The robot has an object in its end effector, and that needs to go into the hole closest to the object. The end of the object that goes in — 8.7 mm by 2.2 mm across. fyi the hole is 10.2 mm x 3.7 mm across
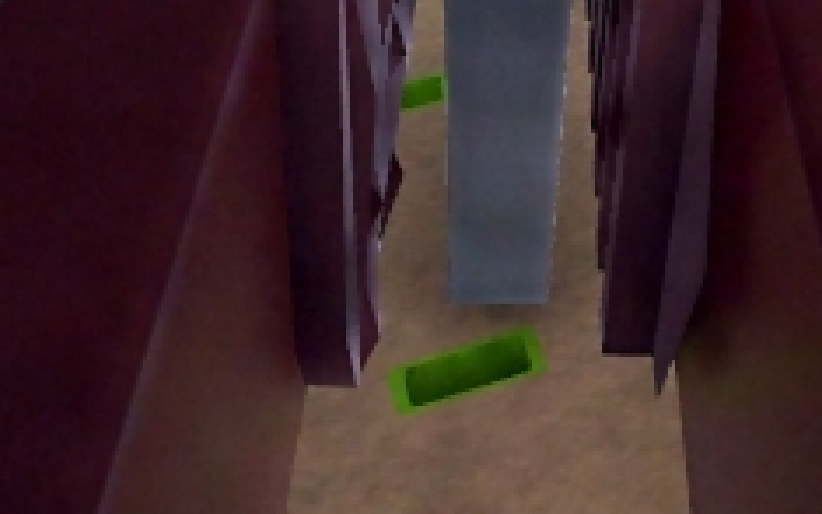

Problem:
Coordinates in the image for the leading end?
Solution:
(498, 293)
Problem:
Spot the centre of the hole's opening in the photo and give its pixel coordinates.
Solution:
(467, 369)
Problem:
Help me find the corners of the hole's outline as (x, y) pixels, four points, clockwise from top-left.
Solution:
(402, 369), (521, 332), (533, 369), (410, 408)
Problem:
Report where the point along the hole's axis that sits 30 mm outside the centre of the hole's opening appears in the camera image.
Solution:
(411, 95)
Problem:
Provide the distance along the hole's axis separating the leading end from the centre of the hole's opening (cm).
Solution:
0.15
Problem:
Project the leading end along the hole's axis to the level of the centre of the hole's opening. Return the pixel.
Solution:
(500, 304)
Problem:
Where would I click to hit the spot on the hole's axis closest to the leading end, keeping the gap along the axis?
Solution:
(465, 358)
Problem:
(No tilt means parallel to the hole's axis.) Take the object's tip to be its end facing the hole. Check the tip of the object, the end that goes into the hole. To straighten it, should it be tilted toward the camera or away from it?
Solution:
Toward the camera
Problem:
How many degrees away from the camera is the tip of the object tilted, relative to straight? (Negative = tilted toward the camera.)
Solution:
3°
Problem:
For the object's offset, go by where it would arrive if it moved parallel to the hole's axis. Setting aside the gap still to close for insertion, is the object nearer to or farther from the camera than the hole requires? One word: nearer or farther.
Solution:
farther
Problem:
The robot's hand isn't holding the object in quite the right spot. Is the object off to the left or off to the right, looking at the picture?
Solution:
It's off to the right.
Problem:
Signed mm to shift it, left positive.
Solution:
3.7 mm
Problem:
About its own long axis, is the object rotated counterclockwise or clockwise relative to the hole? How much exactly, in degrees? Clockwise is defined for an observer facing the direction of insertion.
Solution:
15° clockwise
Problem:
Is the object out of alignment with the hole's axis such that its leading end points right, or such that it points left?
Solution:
Left
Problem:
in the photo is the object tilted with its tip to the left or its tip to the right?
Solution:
left
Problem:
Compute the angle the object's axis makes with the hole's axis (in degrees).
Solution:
8
